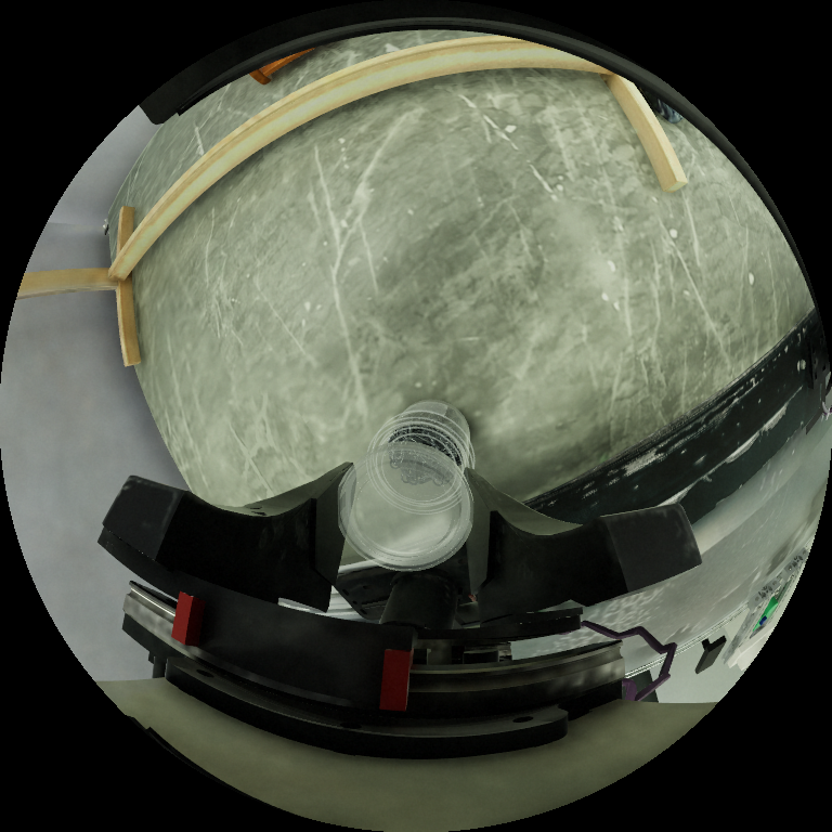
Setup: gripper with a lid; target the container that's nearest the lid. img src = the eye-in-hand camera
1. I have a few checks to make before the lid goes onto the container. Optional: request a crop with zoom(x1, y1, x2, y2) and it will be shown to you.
zoom(290, 400, 510, 620)
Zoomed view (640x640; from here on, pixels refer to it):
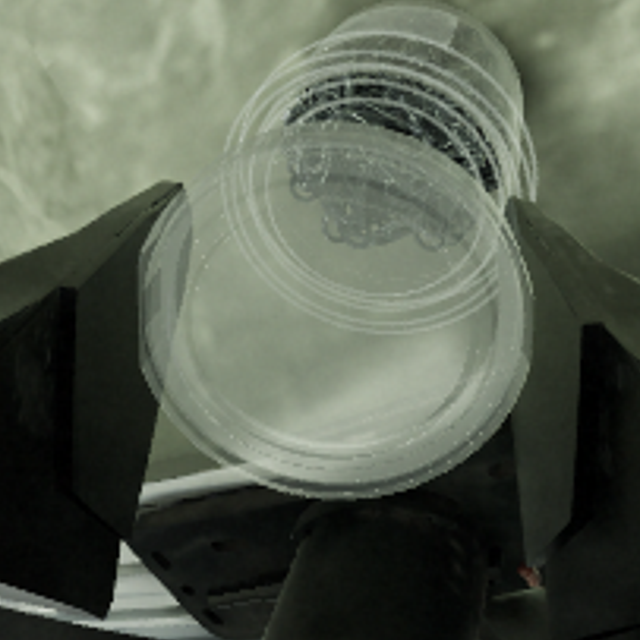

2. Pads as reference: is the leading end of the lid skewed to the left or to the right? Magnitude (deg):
0°

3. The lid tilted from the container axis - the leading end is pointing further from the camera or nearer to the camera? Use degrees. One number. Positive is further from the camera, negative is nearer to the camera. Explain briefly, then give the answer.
Leading end at (335, 304)
10 mm back along its center line: (330, 332)
If it were straight, that would be at (319, 342)
The difference has a component of 12.1 px nearer to the camera
At about 5.27 px/mm, that's 12.1 / 5.27 = 2.3 mm
Its back end leans asin(2.3 / 10) = 13° that way, so its leading end points further from the camera
Answer: 13

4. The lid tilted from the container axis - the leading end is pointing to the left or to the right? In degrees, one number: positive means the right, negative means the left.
-5

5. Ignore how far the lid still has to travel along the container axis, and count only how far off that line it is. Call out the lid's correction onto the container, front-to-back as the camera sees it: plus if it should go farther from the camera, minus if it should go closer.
-2.7 mm

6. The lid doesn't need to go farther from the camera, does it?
No, it doesn't.
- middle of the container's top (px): (371, 205)
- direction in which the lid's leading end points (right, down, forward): [0.04, -0.11, 0.99]
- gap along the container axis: 28.9 mm
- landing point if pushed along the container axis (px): (370, 218)
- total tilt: 14°
